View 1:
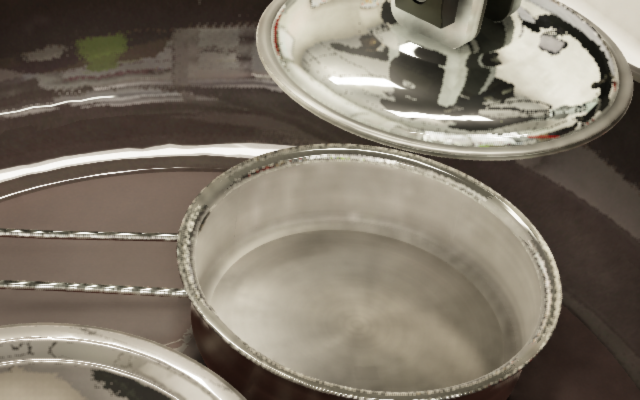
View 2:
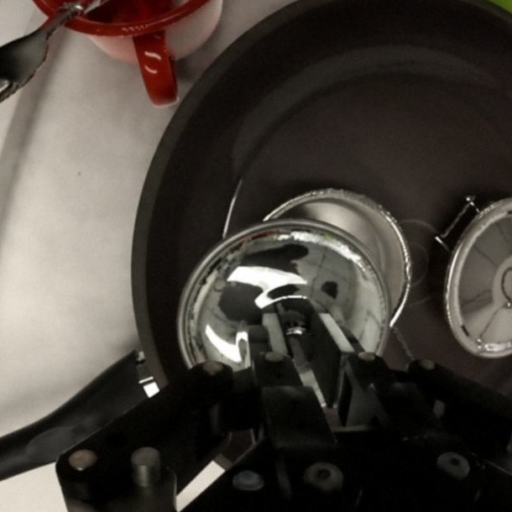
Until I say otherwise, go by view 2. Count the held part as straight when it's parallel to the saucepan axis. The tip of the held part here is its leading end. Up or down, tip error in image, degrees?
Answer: Up 2°
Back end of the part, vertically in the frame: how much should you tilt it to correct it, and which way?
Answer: 2°, up
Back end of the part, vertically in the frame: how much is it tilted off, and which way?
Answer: 2°, down
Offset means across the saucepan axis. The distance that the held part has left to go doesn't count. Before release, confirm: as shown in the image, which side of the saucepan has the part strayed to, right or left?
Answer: Left
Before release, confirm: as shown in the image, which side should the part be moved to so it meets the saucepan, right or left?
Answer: Right
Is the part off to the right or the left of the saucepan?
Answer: It's off to the left.
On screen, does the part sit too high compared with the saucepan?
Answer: No
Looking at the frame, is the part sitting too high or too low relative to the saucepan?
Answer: Too low
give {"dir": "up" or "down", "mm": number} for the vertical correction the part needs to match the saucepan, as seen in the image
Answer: {"dir": "up", "mm": 7.1}
